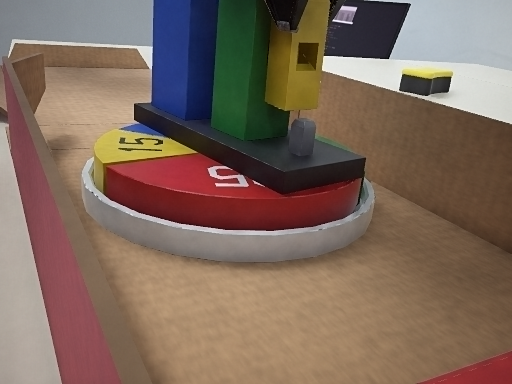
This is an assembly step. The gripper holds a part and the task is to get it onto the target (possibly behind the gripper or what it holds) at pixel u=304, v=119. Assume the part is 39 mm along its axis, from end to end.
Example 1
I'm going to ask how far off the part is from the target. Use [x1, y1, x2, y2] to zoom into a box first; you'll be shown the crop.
[210, 0, 360, 150]
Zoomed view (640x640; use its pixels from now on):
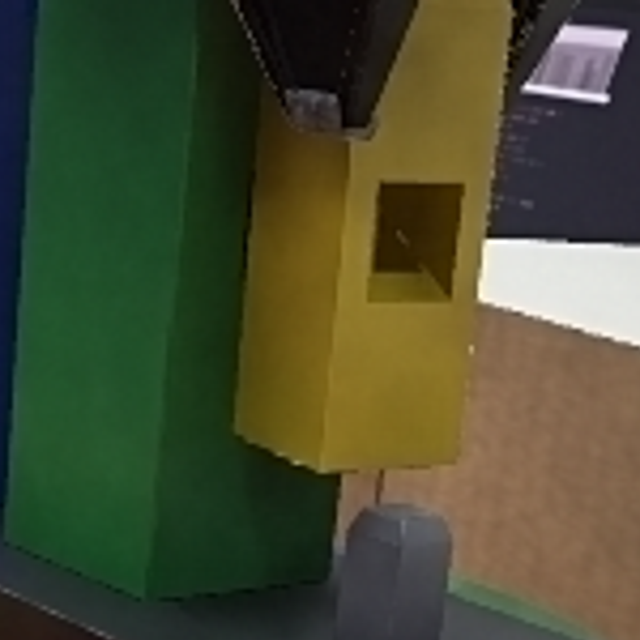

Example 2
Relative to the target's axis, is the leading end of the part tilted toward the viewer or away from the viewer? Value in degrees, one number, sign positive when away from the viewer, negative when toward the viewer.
1.8

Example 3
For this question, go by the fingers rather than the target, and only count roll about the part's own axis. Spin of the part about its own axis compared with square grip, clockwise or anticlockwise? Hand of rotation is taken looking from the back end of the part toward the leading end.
clockwise

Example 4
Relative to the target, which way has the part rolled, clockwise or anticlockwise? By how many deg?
clockwise, 9.3°

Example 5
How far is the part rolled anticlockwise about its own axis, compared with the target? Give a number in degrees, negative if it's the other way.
-9.3

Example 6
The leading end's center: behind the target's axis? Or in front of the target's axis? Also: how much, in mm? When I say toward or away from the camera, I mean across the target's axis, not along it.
behind, 7.8 mm

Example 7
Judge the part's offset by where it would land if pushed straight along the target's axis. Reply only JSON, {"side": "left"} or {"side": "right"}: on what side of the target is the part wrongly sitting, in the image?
{"side": "left"}

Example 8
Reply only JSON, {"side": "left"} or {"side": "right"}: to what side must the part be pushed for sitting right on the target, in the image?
{"side": "right"}

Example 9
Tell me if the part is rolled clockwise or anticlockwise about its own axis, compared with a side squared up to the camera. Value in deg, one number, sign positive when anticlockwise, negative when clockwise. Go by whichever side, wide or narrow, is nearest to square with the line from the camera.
34.3
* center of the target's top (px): x=403, y=510
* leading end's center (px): x=344, y=450
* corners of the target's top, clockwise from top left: x=353, y=504, x=404, y=500, x=453, y=516, x=402, y=521
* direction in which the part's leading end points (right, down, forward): [-0.07, 0.92, 0.38]
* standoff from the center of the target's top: 2.9 mm
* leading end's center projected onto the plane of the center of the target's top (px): x=340, y=483
